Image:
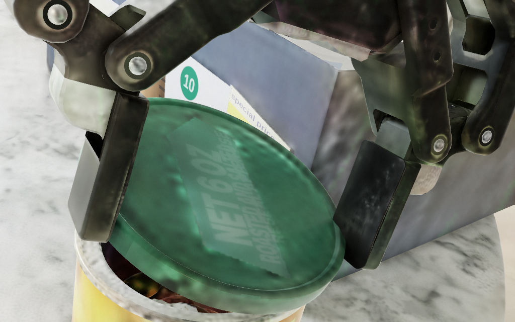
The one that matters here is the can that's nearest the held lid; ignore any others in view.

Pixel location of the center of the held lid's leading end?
(215, 200)
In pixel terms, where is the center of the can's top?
(201, 236)
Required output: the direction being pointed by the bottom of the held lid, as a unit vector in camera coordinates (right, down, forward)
[-0.45, 0.74, 0.50]
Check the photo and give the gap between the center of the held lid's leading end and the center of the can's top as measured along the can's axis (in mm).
23.1
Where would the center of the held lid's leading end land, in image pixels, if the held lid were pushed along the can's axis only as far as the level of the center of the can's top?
(203, 257)
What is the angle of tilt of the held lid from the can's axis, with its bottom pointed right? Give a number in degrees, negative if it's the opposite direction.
-15
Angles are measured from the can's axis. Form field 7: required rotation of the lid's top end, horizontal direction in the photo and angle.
Left, 15°
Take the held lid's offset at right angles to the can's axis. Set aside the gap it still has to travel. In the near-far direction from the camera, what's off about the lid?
It's too near the camera.
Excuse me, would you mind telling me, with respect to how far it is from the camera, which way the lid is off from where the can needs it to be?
Too near the camera
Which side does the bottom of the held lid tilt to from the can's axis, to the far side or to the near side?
far side
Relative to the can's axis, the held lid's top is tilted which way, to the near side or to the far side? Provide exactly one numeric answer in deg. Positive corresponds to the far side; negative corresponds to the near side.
-4
